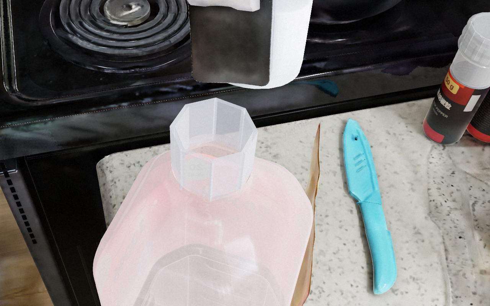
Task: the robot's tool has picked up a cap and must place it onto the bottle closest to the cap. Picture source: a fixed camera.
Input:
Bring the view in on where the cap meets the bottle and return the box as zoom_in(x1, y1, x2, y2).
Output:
zoom_in(70, 0, 340, 270)
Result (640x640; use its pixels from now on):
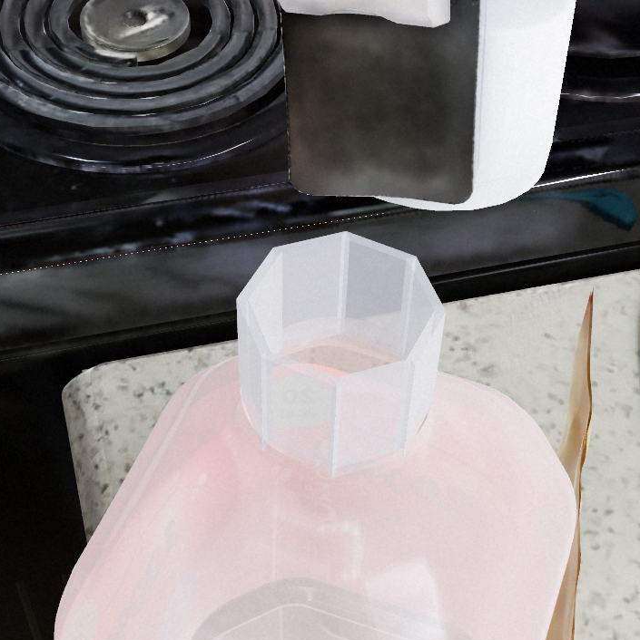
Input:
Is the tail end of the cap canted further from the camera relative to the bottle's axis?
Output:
Yes
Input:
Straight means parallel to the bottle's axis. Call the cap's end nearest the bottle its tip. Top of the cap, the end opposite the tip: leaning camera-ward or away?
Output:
Away
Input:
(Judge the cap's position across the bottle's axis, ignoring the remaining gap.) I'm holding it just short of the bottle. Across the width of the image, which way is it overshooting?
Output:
To the right.
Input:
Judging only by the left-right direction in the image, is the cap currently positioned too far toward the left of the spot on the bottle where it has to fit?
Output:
No
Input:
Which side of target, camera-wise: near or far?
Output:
Far.
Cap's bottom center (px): (423, 136)
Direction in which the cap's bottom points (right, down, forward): [-0.15, 0.73, 0.67]
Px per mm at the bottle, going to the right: 7.6
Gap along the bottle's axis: 16.9 mm
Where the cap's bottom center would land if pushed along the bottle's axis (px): (412, 229)
